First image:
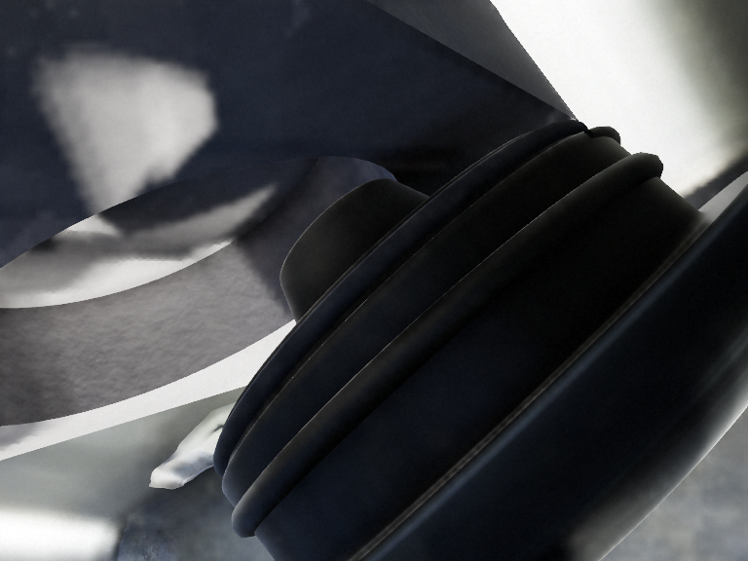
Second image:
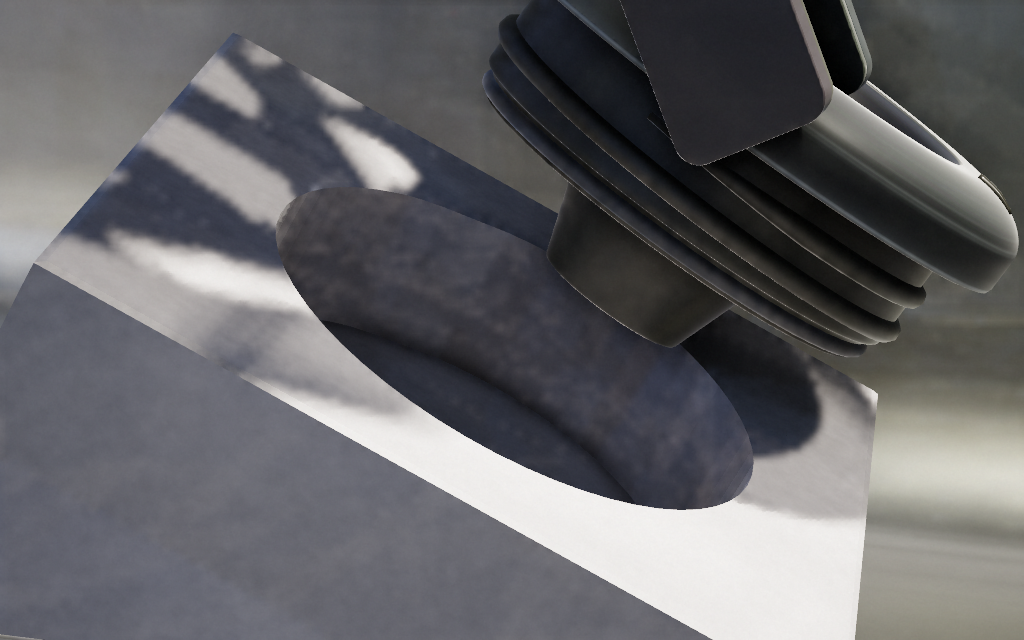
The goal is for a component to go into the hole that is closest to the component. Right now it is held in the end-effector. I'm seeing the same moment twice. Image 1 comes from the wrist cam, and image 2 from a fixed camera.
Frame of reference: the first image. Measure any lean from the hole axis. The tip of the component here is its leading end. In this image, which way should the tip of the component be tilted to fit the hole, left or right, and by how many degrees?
Right, 12 degrees

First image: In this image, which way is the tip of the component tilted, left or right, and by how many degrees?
Left, 12 degrees

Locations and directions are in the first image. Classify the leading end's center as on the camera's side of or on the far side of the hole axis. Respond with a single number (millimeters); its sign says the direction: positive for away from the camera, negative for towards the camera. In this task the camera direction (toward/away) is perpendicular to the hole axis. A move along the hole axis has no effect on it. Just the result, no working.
-7.6

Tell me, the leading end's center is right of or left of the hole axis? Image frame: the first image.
Right

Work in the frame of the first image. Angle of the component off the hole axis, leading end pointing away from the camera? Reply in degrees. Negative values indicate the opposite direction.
+2

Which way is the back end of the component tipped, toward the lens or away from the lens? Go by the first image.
Toward the lens
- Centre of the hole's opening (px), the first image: (196, 306)
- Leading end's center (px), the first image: (339, 235)
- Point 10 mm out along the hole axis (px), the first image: (222, 359)
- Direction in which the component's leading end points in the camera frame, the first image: [-0.67, -0.70, 0.24]
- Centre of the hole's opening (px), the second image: (518, 340)
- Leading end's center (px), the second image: (609, 300)
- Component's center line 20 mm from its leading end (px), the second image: (687, 195)
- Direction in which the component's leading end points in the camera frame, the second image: [-0.58, 0.79, 0.18]
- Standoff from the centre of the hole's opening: 3.1 mm
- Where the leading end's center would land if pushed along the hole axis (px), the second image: (599, 317)
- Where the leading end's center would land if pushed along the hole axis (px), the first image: (329, 219)

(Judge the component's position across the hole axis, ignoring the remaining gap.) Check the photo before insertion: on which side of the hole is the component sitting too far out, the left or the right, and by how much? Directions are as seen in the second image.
The right, 8.6 mm

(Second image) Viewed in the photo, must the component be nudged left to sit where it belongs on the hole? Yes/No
Yes

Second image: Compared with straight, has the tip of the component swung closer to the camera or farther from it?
closer
